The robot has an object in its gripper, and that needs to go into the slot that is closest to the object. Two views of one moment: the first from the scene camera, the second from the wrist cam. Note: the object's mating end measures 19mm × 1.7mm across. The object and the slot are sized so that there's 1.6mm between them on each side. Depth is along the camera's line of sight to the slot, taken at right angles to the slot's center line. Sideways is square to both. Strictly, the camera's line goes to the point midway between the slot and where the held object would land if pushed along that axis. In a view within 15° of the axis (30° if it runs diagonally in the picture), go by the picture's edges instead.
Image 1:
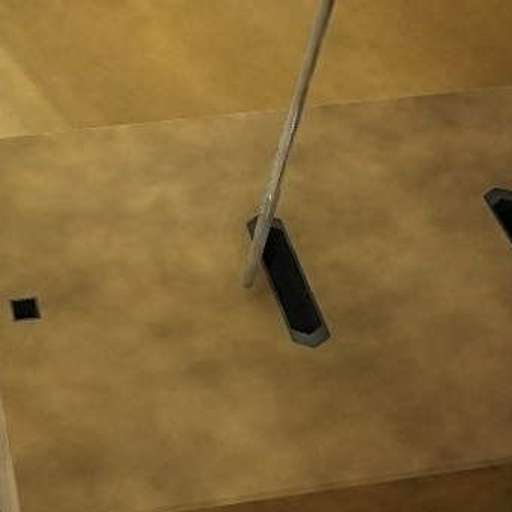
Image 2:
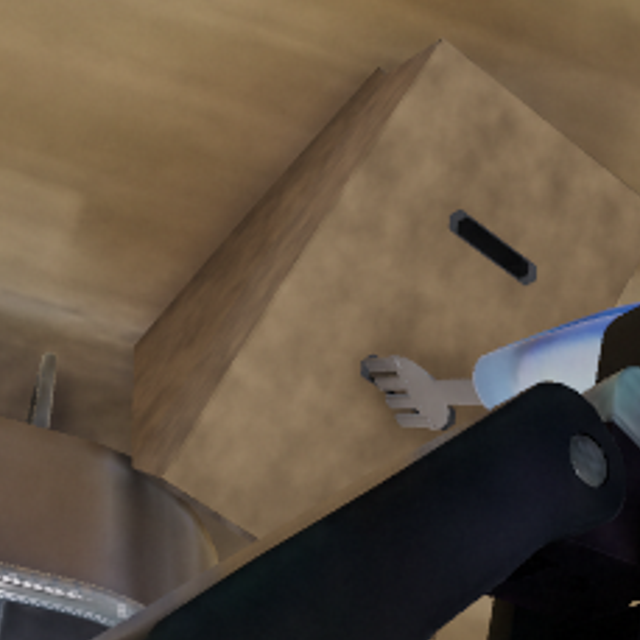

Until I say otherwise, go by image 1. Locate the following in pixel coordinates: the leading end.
(255, 248)

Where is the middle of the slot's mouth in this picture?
(286, 277)

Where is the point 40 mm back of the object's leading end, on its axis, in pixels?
(318, 39)

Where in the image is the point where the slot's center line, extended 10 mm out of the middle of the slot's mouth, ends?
(300, 234)

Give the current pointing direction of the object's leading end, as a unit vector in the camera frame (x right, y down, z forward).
[-0.03, 0.62, 0.79]

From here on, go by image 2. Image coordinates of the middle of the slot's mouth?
(408, 393)

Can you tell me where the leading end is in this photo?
(383, 392)

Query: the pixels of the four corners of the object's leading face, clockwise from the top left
(362, 361), (368, 357), (405, 423), (399, 427)

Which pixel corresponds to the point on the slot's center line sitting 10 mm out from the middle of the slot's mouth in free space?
(425, 392)

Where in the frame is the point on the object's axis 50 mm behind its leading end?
(477, 390)

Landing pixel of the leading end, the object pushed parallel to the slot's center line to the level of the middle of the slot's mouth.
(382, 392)

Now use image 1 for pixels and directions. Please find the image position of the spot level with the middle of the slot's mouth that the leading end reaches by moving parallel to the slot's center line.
(254, 253)

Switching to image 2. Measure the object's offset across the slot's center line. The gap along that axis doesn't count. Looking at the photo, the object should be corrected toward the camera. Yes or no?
No

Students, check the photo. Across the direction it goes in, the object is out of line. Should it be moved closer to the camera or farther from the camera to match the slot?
Farther

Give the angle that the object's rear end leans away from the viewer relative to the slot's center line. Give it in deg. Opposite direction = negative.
1

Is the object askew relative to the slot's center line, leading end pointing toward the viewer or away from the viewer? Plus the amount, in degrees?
toward, 1 degree

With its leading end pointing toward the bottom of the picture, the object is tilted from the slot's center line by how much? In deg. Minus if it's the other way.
0

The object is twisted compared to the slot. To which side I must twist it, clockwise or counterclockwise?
Counterclockwise

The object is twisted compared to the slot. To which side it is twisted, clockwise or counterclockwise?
Clockwise
